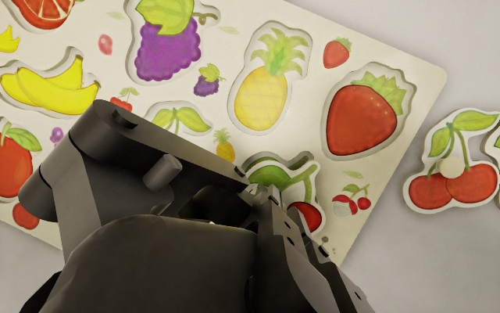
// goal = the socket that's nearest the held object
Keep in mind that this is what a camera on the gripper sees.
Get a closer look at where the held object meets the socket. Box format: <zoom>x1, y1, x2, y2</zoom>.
<zoom>190, 100, 380, 290</zoom>
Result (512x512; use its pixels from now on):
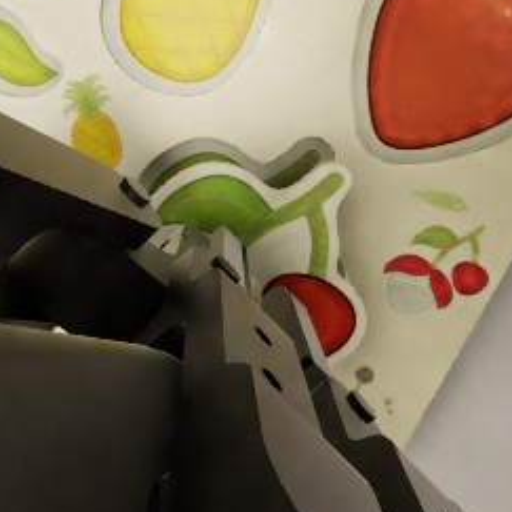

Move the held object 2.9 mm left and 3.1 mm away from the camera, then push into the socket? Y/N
No. That move goes the wrong way. Move the held object 2.9 mm left and 3.1 mm towards the camera. Then push it straight in.
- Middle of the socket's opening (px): [207, 258]
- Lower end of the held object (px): [217, 284]
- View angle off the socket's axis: 18°
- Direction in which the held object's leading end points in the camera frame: [0.12, -0.14, 0.98]
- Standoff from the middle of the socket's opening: 8.5 mm
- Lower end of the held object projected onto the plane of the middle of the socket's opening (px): [218, 272]
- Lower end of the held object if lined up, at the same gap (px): [206, 270]
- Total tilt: 1°
